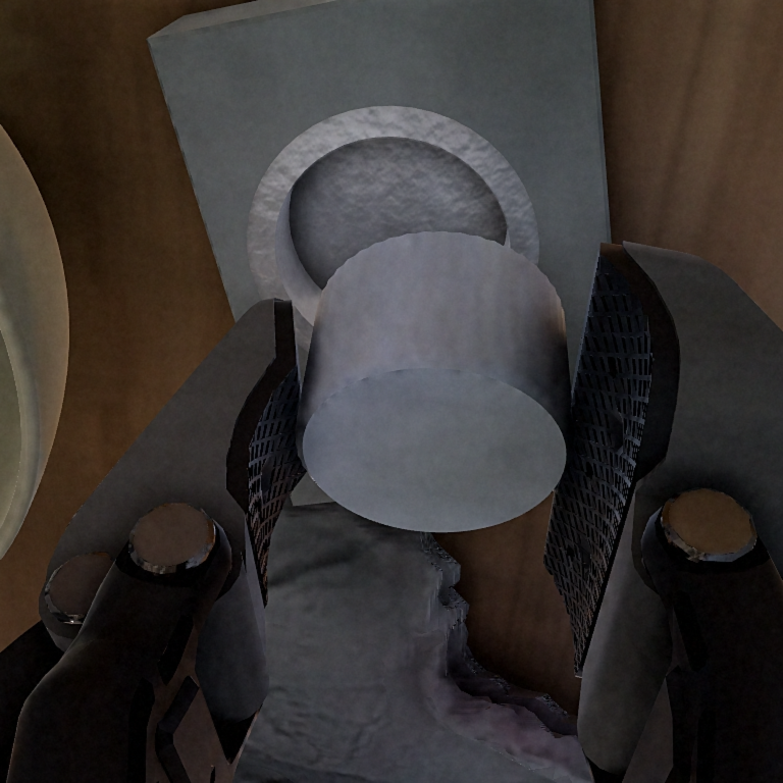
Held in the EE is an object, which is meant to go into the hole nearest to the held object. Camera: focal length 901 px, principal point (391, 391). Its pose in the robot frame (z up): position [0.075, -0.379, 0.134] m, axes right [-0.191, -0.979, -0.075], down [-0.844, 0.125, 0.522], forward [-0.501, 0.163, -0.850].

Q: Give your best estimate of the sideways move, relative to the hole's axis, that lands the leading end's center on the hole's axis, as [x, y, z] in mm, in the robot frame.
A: [2.6, 8.7, 0.0]
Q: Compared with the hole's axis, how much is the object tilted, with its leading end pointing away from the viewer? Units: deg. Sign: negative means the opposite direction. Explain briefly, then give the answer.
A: Leading end at (439, 330)
20 mm back along its center line: (434, 435)
If it were straight, that would be at (434, 403)
The difference has a component of 35.3 px away from the viewer
At about 6.4 px/mm, that's 35.3 / 6.4 = 5.5 mm
Its rear end leans asin(5.5 / 20) = 16° that way, so its leading end points toward the viewer
Answer: -16
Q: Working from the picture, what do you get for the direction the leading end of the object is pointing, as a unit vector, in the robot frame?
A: [0.27, -0.05, -0.96]
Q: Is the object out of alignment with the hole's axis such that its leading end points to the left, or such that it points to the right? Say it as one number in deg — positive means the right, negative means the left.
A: -2
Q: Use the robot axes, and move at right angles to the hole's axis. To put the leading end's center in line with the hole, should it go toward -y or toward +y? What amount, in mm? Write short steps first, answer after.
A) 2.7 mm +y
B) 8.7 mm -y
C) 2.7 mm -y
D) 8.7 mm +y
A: Move to the right ≈ -9.0 mm, along [-0.29, -0.96, 0.00]
Move away from the viewer ≈ 0.1 mm, along [-0.96, 0.29, 0.00]
y: -9.0 × -0.96 + 0.1 × 0.29 = 8.7 mm
Answer: D
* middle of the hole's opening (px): (391, 254)
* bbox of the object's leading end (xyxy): [315, 231, 565, 412]
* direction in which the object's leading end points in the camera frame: [0.07, -0.74, 0.67]
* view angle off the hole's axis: 23°
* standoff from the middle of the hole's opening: 26.0 mm
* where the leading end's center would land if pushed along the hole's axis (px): (443, 260)
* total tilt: 16°
